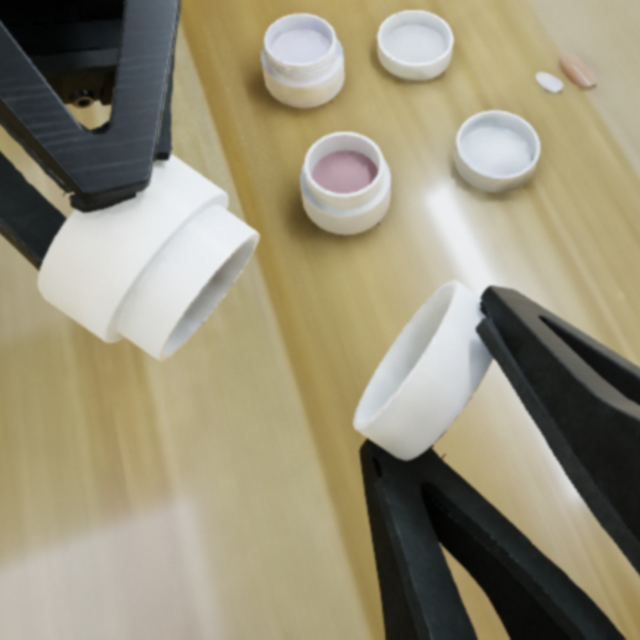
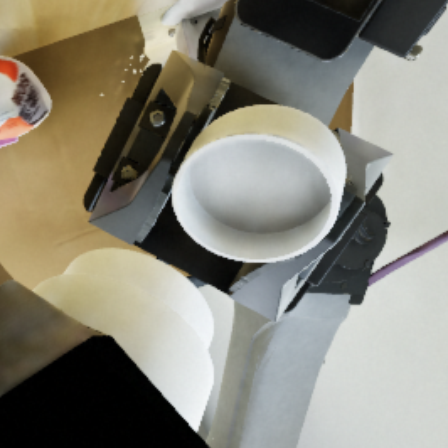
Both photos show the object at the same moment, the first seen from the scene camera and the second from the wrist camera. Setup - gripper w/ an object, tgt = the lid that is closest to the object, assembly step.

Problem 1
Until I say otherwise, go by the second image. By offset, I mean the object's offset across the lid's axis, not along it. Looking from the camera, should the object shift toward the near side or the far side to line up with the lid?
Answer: Near side
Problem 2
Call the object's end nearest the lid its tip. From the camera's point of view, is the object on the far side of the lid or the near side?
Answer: The far side
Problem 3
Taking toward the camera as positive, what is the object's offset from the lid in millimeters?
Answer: -1.5 mm
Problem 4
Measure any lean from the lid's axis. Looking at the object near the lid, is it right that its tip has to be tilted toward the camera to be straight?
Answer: Yes
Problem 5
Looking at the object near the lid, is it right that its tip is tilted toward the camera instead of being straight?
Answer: No
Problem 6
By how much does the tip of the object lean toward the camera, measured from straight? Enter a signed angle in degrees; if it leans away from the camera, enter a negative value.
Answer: -4.7°
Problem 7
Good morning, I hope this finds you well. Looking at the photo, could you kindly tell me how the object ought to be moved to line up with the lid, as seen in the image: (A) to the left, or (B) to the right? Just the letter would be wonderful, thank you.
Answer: B
